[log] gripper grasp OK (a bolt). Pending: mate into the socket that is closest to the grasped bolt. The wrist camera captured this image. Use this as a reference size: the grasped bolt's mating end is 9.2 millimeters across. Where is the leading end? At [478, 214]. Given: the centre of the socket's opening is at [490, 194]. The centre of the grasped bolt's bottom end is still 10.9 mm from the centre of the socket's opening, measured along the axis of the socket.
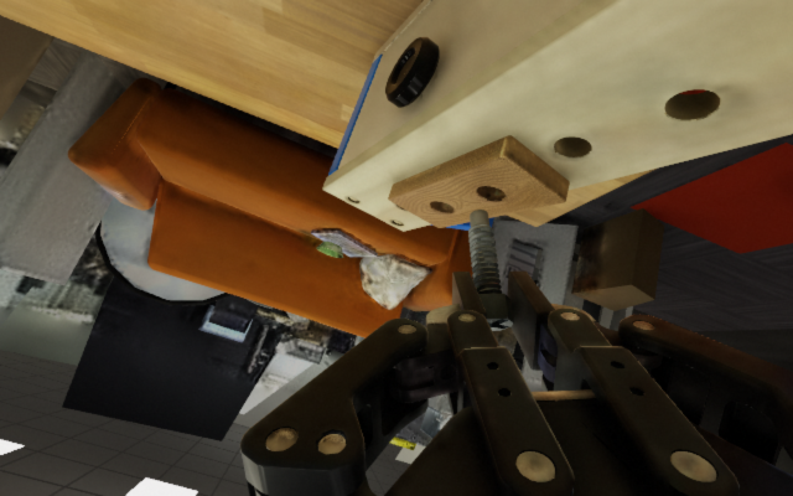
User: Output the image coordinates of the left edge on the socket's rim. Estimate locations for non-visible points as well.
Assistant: [476, 190]
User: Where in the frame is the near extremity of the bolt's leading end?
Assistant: [479, 208]
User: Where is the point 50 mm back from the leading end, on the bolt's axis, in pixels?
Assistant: [491, 319]
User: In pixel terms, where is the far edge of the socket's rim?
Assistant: [489, 200]
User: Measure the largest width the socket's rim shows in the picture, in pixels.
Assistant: 29 px
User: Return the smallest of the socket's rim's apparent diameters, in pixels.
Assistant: 13 px
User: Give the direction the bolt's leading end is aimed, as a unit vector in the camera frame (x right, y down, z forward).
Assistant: [0.00, -0.88, 0.47]
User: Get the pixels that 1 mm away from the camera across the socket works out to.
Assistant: 1.0
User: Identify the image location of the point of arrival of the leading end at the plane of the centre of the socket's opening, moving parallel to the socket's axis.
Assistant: [484, 193]
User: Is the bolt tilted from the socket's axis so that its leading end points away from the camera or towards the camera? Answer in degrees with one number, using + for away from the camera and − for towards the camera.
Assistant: 10
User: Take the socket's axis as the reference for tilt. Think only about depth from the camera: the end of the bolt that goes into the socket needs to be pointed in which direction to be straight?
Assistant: Toward the camera
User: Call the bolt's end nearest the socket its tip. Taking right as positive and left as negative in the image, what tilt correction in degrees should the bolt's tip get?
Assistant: 18°
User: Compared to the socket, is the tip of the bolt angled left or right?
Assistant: Left.
